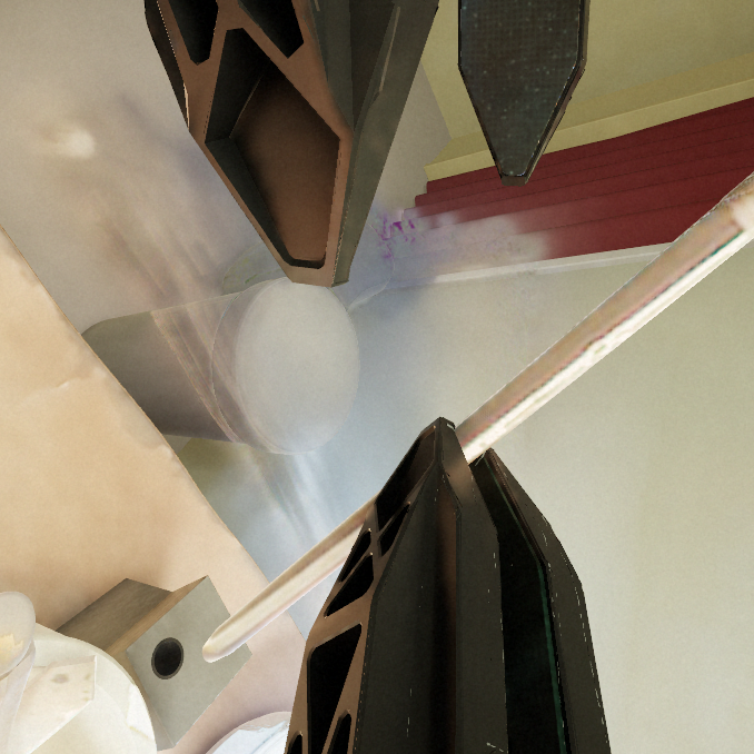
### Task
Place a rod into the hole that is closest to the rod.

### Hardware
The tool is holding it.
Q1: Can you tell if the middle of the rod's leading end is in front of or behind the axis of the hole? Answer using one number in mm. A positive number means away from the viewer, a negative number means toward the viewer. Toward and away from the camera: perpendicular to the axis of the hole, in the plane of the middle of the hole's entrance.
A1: -5

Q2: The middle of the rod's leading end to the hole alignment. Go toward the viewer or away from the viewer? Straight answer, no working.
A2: Away

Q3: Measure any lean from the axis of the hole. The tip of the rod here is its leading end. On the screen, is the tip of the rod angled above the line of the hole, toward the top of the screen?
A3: No

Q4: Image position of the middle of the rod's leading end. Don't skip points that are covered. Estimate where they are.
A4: (210, 651)

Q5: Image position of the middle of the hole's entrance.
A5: (167, 658)

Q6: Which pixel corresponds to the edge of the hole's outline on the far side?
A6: (181, 653)

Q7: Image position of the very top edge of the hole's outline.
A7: (166, 641)

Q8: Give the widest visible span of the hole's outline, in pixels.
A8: 36 px

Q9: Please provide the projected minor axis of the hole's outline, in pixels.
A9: 26 px

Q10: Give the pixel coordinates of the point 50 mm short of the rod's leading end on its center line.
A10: (315, 565)

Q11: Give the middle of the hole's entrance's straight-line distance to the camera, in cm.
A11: 22.1 cm

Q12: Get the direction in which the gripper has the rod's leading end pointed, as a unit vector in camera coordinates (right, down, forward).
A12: [-0.61, 0.68, 0.40]

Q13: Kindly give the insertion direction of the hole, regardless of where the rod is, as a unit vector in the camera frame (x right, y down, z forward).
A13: [-0.69, 0.54, 0.48]

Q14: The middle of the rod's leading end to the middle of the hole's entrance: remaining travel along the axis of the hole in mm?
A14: 32 mm

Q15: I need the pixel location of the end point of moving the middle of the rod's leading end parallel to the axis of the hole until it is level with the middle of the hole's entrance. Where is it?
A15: (151, 672)

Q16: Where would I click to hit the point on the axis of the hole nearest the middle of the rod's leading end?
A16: (226, 636)
